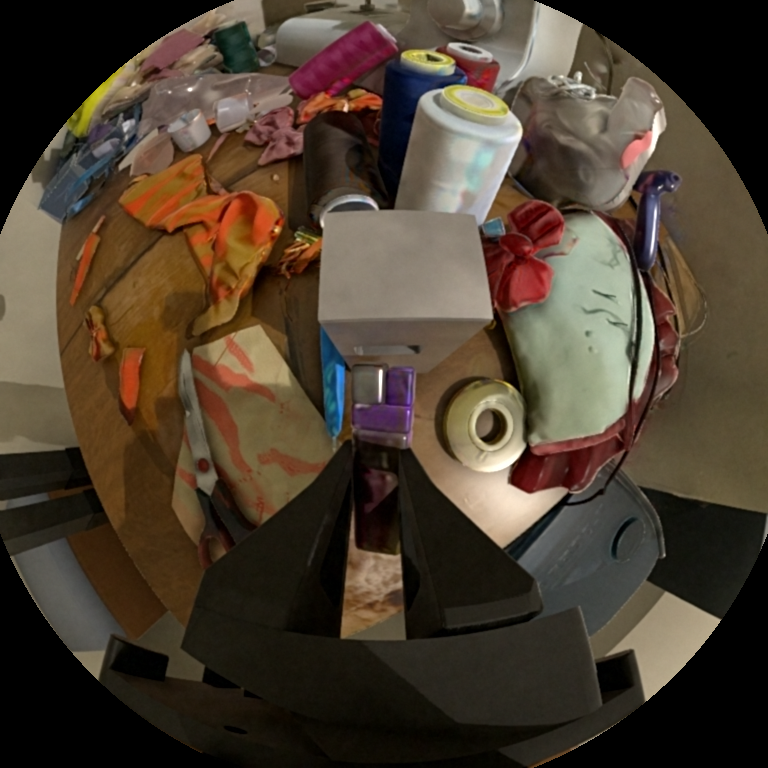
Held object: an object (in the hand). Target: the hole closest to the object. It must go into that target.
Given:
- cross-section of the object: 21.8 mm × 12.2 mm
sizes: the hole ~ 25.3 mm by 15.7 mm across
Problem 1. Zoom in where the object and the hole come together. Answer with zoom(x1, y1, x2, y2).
zoom(150, 230, 520, 600)
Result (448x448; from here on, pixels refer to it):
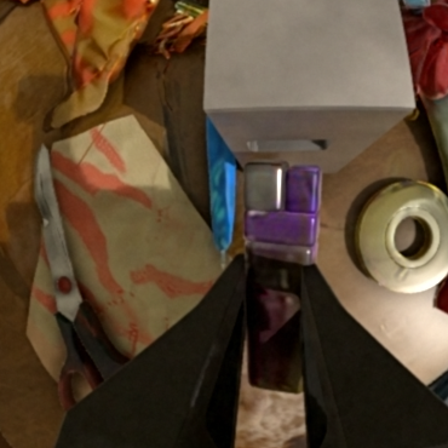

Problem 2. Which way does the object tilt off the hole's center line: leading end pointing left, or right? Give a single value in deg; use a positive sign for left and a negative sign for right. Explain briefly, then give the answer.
Leading end at x=282, y=161
50 mm back along its center line: x=278, y=313
If it were straight, that would be at x=287, y=330
The difference has a component of 9.1 px left
At about 3.19 px/mm, that's 9.1 / 3.19 = 2.9 mm
Its tail end leans asin(2.9 / 50) = 3° that way, so its leading end points right
Answer: -3

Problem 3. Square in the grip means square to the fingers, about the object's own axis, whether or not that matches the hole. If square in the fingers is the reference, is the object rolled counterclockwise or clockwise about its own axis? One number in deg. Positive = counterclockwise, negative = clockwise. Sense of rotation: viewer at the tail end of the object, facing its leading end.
+11

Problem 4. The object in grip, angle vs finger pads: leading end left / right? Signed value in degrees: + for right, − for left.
+1

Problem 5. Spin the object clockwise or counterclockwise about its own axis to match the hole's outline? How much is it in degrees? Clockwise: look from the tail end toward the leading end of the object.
12° clockwise

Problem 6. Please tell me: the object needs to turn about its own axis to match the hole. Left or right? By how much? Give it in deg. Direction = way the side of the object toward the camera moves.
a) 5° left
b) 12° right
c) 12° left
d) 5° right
b

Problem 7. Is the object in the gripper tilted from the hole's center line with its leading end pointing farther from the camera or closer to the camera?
Closer

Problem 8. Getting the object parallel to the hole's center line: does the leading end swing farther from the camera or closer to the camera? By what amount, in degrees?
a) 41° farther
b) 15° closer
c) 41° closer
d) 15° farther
d

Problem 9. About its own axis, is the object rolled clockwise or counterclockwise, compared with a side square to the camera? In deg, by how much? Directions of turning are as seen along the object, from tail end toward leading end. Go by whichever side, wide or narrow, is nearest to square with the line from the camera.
11° counterclockwise

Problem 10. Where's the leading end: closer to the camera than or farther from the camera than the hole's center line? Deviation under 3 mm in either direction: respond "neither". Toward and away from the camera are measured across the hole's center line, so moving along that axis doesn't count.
Closer

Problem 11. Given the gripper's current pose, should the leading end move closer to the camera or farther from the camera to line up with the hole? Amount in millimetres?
5.5 mm farther
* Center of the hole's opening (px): x=289, y=145
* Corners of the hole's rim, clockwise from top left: x=246, y=141, x=333, y=139, x=326, y=150, x=250, y=151
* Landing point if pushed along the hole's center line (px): x=282, y=142
